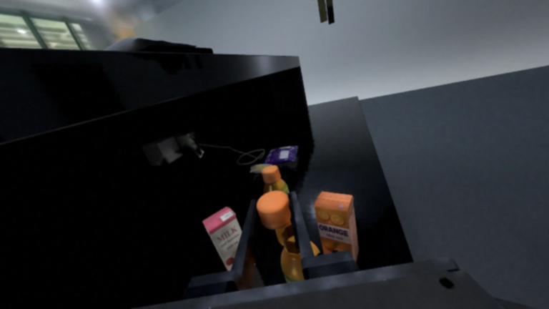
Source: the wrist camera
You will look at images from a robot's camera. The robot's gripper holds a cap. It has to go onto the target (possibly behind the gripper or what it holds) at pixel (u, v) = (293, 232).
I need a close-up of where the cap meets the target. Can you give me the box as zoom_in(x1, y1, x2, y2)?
zoom_in(240, 170, 340, 270)
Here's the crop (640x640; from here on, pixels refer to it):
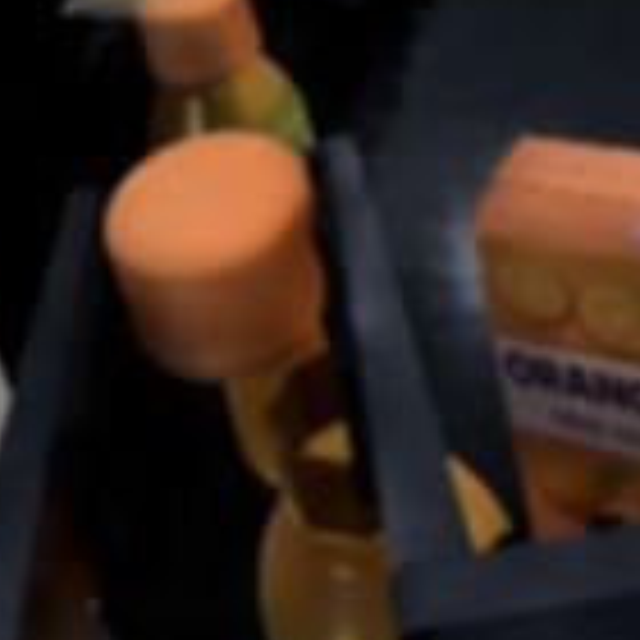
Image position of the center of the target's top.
(339, 398)
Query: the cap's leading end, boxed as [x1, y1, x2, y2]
[136, 220, 339, 381]
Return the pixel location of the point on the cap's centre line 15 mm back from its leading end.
(210, 217)
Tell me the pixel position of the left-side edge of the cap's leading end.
(136, 327)
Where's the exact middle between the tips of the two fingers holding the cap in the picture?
(224, 220)
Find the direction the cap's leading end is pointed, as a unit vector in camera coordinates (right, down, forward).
[0.25, 0.87, 0.43]
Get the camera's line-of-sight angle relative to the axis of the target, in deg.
45°
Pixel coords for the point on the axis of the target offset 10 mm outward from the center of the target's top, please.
(325, 350)
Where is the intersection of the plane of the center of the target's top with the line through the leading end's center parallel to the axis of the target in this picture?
(275, 423)
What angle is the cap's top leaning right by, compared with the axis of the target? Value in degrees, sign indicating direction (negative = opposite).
-1
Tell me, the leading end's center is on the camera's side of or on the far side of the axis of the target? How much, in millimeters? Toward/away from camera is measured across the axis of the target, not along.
camera's side, 1 mm
